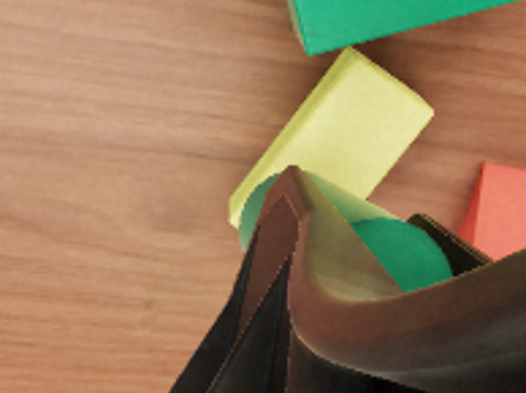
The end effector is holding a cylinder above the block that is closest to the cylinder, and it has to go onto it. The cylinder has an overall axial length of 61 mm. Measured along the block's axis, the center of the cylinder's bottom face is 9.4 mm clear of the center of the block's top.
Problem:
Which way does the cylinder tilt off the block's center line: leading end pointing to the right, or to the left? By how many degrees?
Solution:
Left, 12.4 degrees

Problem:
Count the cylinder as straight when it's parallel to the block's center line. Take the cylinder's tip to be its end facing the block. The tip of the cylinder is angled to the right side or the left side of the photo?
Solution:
It is angled to the left side.

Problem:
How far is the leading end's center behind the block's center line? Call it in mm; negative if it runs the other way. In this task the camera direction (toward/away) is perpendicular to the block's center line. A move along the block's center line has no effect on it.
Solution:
7.7

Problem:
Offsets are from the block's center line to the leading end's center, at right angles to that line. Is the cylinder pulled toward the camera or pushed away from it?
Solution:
pushed

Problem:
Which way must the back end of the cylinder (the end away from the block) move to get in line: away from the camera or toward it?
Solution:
Away from the camera
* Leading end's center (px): (292, 224)
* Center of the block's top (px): (332, 169)
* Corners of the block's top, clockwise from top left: (358, 56), (437, 113), (308, 273), (227, 224)
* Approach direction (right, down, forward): [-0.09, -0.23, 0.97]
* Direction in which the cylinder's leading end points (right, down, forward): [-0.23, 0.04, 0.97]
